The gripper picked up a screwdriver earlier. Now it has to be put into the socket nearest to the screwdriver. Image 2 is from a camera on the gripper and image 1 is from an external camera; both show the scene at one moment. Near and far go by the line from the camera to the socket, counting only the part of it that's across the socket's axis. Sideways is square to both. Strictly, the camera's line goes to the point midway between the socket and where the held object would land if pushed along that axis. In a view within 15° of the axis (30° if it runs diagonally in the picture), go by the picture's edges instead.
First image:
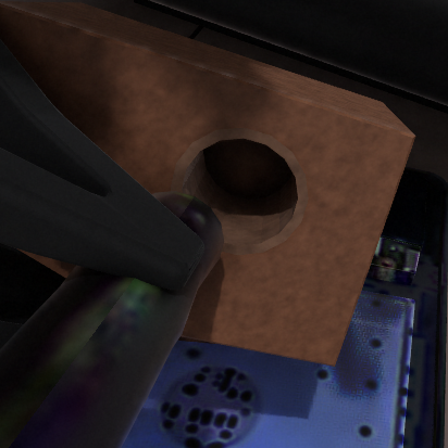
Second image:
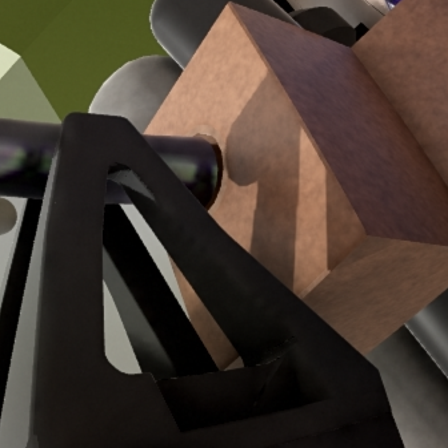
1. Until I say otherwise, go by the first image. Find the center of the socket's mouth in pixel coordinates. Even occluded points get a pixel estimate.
x=241, y=193
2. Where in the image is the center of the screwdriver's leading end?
x=175, y=235
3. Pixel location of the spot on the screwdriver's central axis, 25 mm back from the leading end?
x=140, y=284
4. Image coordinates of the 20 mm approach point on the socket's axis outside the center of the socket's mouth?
x=232, y=226
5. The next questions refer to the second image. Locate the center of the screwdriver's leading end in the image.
x=199, y=175
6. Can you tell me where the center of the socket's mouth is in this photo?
x=196, y=175
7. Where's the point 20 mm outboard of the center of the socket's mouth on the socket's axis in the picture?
x=131, y=164
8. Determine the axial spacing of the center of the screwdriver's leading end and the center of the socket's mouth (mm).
8 mm
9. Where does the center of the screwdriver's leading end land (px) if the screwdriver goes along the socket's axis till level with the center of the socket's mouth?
x=226, y=180
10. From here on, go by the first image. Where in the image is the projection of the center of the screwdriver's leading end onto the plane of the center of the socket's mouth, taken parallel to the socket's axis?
x=182, y=221
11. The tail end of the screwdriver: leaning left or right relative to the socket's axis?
Left
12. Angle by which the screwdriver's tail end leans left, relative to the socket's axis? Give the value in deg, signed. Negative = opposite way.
+3
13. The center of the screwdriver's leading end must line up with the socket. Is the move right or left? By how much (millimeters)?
Right, 9 mm
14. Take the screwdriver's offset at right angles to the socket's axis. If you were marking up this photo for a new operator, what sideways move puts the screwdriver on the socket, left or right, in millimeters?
Right, 9 mm
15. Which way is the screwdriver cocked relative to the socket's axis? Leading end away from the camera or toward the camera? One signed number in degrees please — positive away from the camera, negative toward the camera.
+2
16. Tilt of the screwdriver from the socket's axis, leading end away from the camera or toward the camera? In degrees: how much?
Away, 2°
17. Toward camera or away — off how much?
10 mm away from the camera.
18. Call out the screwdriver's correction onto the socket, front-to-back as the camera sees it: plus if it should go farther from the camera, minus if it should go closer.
-10 mm
